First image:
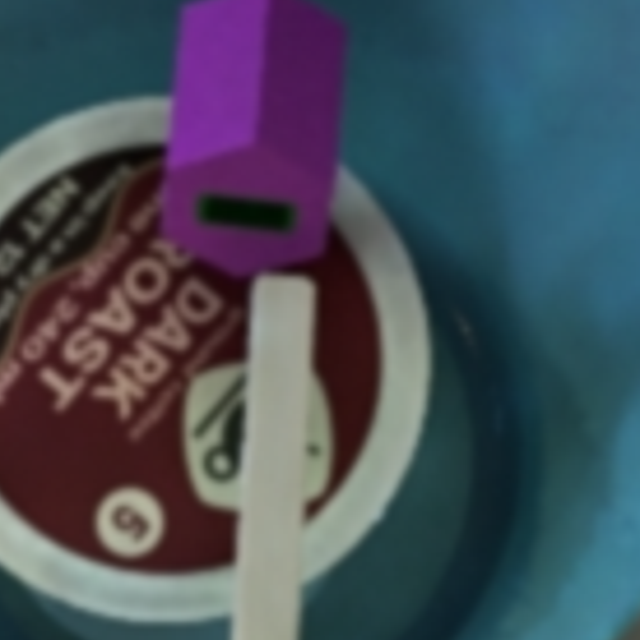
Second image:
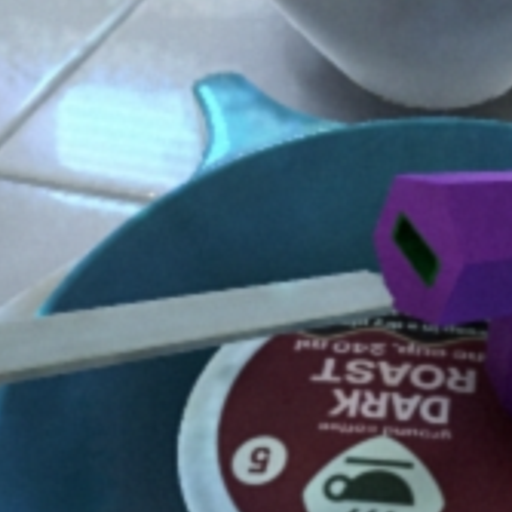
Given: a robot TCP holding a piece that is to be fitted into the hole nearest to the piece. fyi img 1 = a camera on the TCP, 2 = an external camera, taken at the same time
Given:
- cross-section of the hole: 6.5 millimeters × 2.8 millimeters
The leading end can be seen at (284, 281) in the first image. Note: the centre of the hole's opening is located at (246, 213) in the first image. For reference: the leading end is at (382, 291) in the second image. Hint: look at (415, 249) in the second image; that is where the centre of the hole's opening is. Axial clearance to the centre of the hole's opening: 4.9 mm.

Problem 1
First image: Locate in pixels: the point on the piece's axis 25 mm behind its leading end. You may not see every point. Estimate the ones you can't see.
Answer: (266, 552)
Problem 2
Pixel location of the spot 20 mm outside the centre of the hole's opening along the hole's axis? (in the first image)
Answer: (227, 423)
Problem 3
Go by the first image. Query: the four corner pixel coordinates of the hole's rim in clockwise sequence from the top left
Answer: (206, 195), (289, 204), (285, 230), (203, 221)
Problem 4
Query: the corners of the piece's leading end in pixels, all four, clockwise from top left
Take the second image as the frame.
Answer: (372, 268), (398, 304), (393, 315), (368, 279)
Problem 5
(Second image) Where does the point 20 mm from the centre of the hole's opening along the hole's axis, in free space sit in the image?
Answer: (205, 269)
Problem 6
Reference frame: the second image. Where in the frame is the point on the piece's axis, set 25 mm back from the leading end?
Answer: (80, 337)
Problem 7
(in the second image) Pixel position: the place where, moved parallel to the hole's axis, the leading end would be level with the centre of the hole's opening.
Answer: (428, 285)
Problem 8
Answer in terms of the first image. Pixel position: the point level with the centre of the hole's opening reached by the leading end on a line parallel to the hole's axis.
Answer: (288, 231)
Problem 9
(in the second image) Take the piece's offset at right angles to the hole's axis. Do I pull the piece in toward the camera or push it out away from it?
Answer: Push it out away from the camera, 1.5 mm.
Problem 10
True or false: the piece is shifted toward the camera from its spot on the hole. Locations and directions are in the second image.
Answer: True
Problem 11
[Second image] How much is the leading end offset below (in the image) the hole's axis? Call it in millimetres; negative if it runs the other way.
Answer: 3.5
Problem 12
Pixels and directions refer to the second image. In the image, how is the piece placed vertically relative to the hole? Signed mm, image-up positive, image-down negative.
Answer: -3.5 mm
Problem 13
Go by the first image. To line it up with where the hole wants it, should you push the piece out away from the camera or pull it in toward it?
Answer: Pull in
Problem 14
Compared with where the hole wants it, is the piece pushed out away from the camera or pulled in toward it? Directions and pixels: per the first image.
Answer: Pushed out
